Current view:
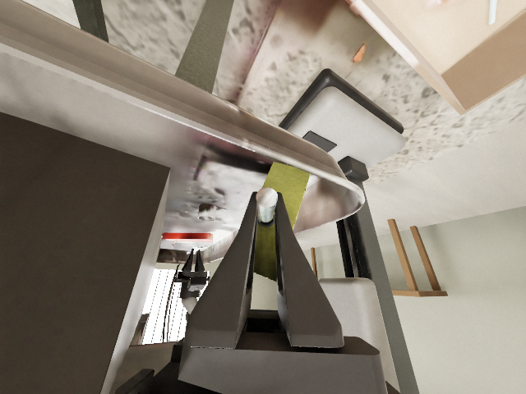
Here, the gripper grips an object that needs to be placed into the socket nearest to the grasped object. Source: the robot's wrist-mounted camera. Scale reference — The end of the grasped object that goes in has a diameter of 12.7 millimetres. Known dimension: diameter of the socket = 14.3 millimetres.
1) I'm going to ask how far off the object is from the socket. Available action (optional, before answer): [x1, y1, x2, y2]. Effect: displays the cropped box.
[220, 160, 320, 260]
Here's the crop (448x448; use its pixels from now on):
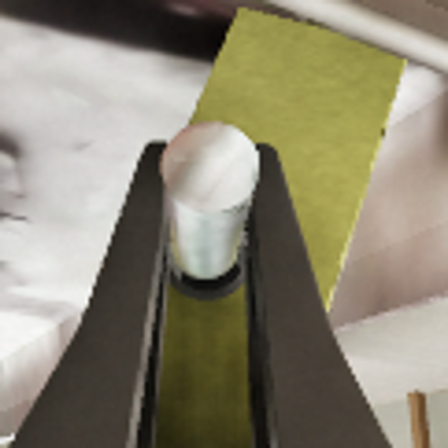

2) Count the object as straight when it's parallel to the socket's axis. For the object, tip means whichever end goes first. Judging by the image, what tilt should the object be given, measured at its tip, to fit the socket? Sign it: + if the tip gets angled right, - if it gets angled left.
4°

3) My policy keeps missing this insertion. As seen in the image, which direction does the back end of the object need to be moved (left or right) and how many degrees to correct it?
Left, 4 degrees

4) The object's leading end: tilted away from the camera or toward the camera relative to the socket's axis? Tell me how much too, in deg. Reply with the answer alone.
away, 4°

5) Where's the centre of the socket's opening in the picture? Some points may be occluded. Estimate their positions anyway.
(207, 254)

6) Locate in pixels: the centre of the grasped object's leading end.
(205, 248)

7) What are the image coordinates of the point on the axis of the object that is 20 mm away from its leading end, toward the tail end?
(207, 213)

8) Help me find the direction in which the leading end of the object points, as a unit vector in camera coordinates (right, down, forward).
[0.00, 0.39, 0.92]

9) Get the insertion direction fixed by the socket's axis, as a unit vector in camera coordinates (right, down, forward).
[0.07, 0.44, 0.89]

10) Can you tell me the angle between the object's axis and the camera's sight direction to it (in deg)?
17°

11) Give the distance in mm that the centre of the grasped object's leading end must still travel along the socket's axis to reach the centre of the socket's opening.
3.2 mm

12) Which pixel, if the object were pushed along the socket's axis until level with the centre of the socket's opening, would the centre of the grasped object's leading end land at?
(206, 254)

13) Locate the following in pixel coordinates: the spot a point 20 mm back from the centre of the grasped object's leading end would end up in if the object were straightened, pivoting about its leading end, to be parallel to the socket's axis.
(197, 206)
